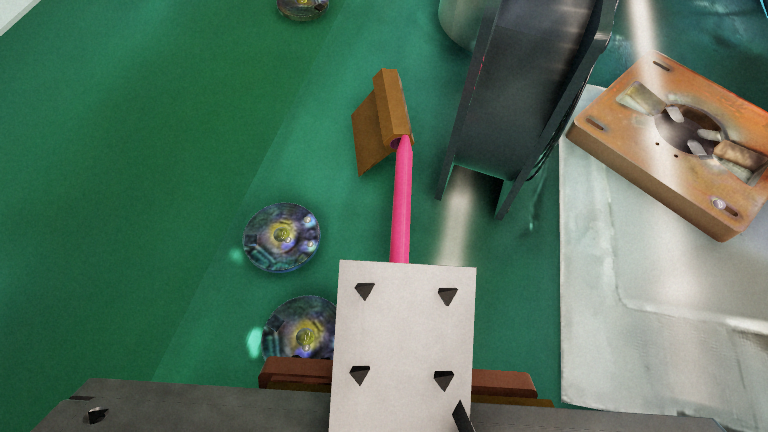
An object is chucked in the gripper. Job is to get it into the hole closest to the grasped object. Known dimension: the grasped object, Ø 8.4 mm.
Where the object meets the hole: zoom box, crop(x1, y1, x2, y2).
crop(350, 80, 450, 180)
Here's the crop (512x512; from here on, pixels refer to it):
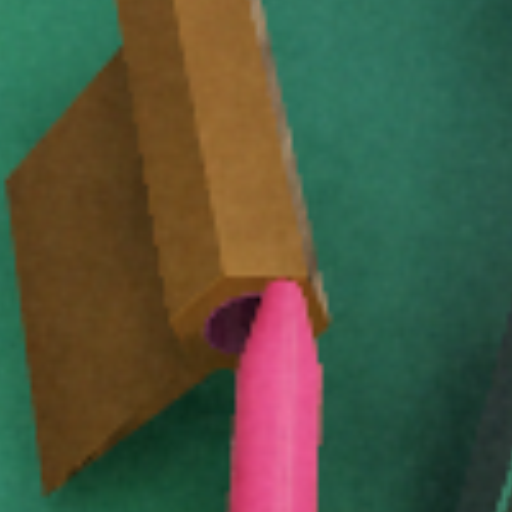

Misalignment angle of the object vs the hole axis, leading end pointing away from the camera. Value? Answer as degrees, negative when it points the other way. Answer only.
+7

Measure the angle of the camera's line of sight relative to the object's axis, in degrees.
44

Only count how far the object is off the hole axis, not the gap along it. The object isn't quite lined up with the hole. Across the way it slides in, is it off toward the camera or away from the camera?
toward

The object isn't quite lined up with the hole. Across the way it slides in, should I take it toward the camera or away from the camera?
away

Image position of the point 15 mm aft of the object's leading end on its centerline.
x=277, y=402

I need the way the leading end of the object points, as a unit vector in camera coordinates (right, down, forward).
[0.07, -0.82, 0.57]

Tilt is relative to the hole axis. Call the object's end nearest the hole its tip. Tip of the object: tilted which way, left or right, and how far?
10° to the right

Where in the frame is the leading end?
x=282, y=294

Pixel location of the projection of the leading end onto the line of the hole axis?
x=252, y=332

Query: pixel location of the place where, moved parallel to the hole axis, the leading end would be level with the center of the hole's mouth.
x=281, y=286

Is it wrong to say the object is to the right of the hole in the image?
No

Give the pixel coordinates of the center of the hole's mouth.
x=250, y=325
